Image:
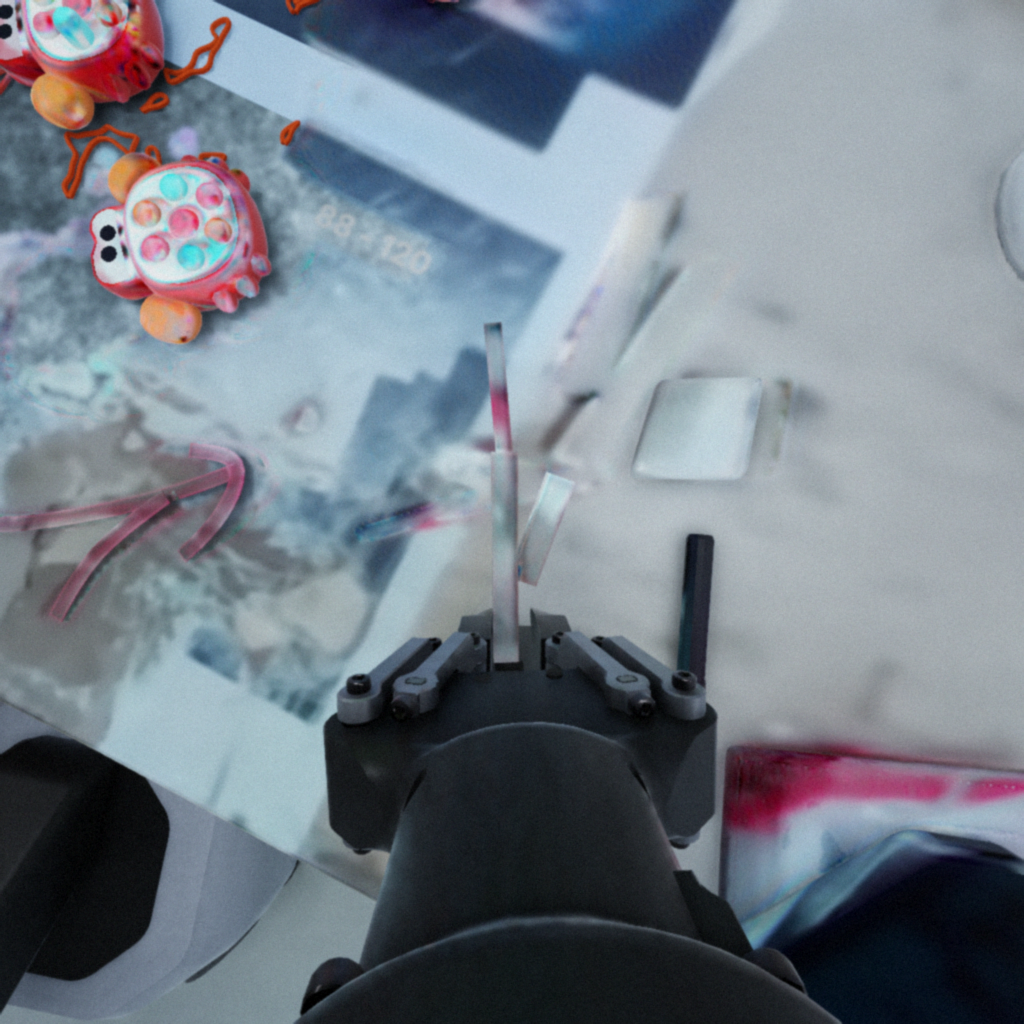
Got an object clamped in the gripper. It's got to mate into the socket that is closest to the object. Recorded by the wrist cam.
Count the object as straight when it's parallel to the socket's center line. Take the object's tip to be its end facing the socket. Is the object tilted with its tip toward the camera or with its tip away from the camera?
It's tilted 10° with its tip toward the camera.

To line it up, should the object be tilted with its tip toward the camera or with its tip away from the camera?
Tilt it 10° with its tip away from the camera.

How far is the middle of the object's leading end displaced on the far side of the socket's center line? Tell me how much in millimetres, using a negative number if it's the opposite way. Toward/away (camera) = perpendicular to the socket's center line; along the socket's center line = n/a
-0.5

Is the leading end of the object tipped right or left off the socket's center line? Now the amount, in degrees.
4 degrees right

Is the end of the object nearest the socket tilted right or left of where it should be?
right

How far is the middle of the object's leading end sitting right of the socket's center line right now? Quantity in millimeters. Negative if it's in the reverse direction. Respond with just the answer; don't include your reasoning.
-1.9

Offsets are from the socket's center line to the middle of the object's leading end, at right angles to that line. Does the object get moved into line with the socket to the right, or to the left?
right

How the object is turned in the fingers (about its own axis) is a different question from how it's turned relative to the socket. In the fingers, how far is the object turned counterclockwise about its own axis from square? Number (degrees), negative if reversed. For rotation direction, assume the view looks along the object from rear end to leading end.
3

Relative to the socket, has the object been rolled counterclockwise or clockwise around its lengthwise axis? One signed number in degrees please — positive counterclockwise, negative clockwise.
1

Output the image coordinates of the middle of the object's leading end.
[505, 658]

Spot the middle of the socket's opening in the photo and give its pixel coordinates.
[509, 667]

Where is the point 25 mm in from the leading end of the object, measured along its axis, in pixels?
[504, 605]

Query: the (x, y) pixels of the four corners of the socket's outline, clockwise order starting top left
[494, 660], [523, 661], [524, 675], [494, 675]

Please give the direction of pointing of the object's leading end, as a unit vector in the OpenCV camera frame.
[0.02, 0.98, 0.18]

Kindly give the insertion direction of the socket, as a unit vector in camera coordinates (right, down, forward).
[-0.05, 0.93, 0.35]

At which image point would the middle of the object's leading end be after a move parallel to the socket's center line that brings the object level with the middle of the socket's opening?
[505, 668]
